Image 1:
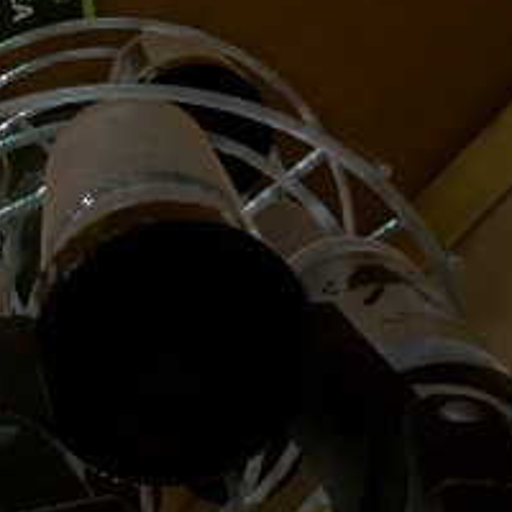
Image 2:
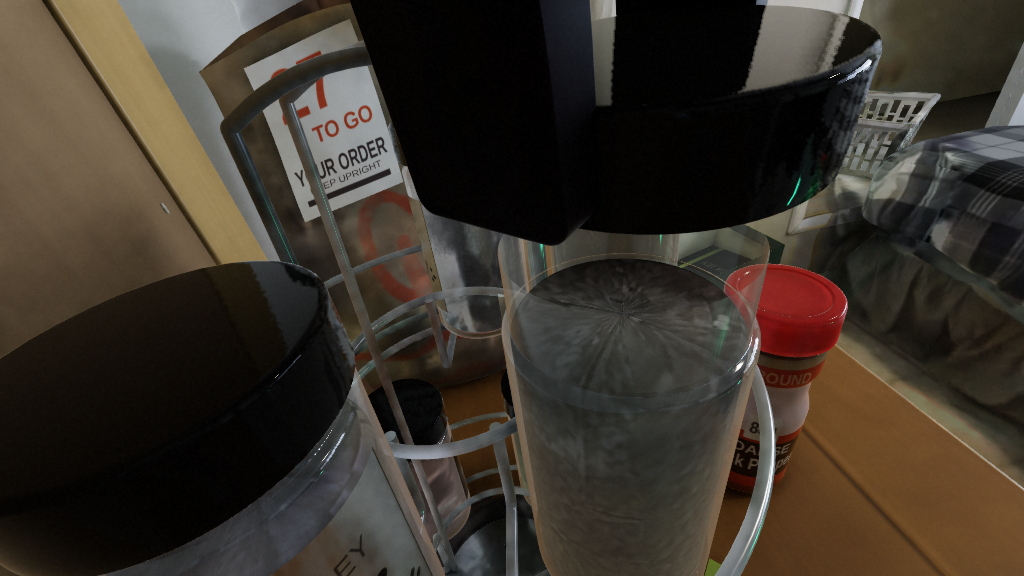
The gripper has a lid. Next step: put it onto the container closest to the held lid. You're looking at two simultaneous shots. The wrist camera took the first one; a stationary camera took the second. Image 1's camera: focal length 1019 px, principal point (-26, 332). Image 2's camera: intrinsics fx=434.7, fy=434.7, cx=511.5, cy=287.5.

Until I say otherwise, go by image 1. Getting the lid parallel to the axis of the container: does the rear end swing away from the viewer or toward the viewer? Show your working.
If it were straight, the lid would be seen about 25° from end-on
It's seen about 24° from end-on
Its rear end leans 25 - 24 = 1° toward the viewer, so its leading end points away from the viewer
Answer: Away

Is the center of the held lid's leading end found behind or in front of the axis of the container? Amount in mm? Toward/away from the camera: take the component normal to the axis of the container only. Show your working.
Image 1: leading end at (158, 332), container at (152, 283)
Image 2: leading end at (646, 145), container at (622, 310)
Let g be the gap along the axis, d the offset away from image 1's camera, and s the offset to the right in image 1
s ≈ -0.8 mm
In image 1 it looks 8.2 mm out along the axis: 0.37 g + 0.93 d = 8.2
In image 2 it looks 22.7 mm out along the axis: 0.8 g + 0.16 d - 0.58 s = 22.7
Solving: g = 28.3 mm, d = -2.4 mm
Answer: In front, 2.4 mm

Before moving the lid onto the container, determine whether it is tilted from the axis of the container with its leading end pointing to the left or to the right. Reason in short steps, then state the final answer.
Leading end at (158, 332)
10 mm back along its center line: (170, 355)
If it were straight, that would be at (164, 359)
The difference has a component of 7.1 px to the right
At about 6.54 px/mm, that's 7.1 / 6.54 = 1.1 mm
Its rear end leans asin(1.1 / 10) = 6° that way, so its leading end points to the left
Answer: Left
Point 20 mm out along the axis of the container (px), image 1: (162, 325)
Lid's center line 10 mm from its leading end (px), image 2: (650, 66)
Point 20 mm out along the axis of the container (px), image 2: (624, 202)
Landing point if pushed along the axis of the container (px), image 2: (638, 310)
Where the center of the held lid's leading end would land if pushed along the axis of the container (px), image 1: (146, 271)
